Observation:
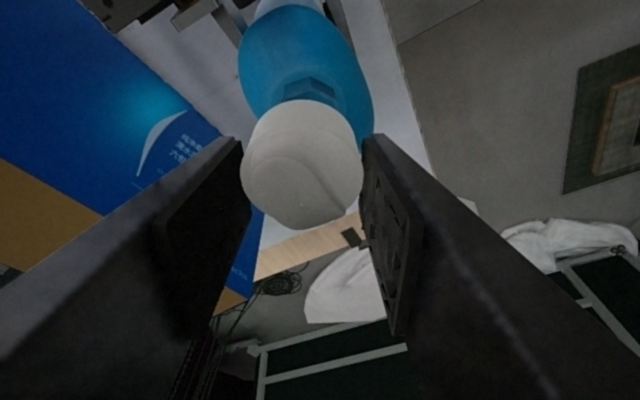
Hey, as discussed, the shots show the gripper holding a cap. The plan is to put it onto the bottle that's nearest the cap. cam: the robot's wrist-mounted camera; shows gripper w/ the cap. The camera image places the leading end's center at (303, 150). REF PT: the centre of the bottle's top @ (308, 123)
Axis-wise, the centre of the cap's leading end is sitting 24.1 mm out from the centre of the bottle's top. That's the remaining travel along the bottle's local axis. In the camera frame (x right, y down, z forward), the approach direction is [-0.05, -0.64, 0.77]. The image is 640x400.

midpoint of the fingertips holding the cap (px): (303, 178)
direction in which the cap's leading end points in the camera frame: [-0.01, -0.67, 0.75]
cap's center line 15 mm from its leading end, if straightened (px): (304, 179)
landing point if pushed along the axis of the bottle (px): (303, 117)

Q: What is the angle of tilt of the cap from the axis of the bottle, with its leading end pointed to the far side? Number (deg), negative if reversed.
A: -2

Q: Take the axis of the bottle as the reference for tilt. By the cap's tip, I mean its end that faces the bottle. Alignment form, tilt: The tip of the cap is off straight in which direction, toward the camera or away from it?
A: The tip is off straight by 2° toward the camera.

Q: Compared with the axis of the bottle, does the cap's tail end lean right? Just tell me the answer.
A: no

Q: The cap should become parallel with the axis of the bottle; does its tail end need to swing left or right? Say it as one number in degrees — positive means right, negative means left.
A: 2

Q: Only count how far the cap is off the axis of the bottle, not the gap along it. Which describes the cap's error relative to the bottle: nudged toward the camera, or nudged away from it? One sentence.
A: It's nudged toward the camera.

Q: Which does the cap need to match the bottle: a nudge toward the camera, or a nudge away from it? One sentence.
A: It needs a nudge away from the camera.
